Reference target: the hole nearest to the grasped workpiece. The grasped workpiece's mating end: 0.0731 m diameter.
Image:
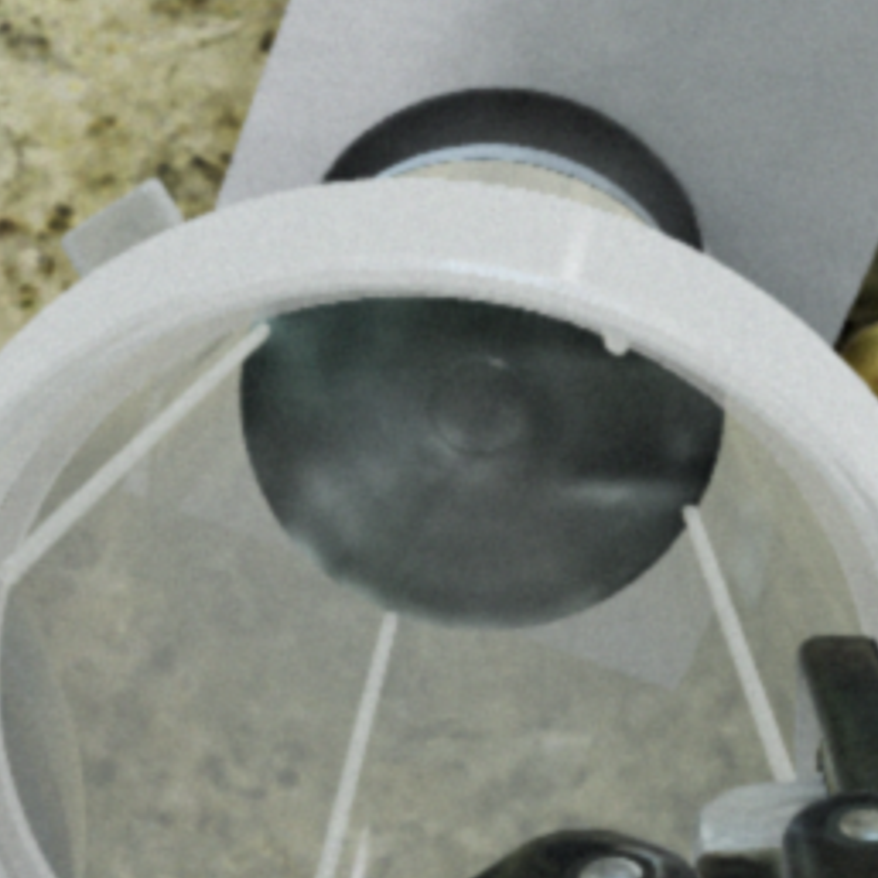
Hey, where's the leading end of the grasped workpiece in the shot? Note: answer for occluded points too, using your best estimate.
(489, 352)

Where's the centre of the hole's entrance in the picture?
(497, 304)

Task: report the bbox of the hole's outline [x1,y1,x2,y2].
[282, 89, 714, 510]

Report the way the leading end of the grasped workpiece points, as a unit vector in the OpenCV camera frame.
[-0.01, -0.37, 0.93]

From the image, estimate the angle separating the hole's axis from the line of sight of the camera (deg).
12°

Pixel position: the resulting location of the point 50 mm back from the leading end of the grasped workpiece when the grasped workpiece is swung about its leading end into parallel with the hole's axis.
(477, 437)

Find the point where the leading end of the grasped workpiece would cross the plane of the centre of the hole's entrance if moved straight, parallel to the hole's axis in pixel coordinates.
(493, 331)

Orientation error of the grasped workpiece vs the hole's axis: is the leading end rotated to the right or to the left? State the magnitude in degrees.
0°

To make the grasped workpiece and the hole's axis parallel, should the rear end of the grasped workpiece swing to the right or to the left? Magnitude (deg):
0°

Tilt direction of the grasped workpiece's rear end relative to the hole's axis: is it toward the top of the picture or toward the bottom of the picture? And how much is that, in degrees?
Down, 1°

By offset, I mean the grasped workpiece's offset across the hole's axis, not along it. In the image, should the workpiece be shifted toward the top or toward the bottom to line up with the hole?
Toward the top

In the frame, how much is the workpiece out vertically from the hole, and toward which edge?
4.7 mm, toward the bottom edge
